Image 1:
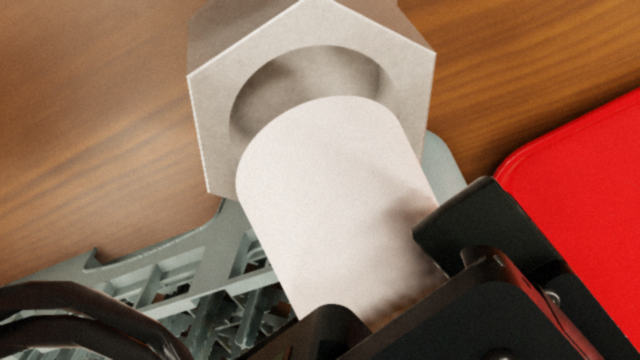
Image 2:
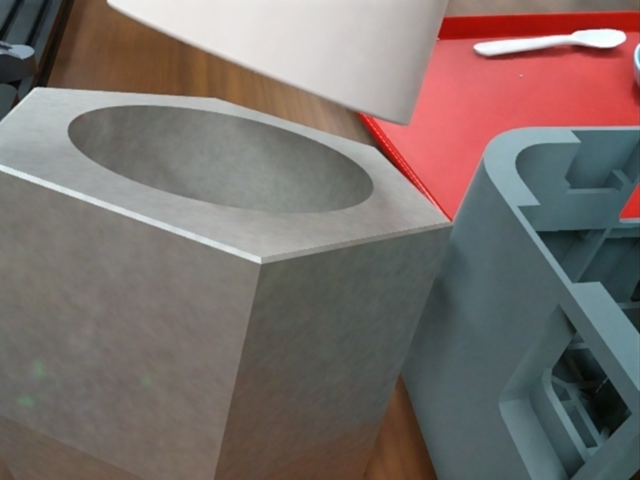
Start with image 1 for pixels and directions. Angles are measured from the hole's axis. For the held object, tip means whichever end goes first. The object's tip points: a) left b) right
a
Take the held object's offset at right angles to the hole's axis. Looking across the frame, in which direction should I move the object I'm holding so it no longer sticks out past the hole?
To the right.
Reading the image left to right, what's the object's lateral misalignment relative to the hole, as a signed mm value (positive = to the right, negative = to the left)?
-3.2 mm
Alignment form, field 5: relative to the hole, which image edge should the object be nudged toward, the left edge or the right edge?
Right edge
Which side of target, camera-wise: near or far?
Far.
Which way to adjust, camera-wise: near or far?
Near.
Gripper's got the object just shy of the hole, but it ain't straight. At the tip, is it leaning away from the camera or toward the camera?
Toward
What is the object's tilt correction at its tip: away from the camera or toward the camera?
The tip needs 8.0° away from the camera.
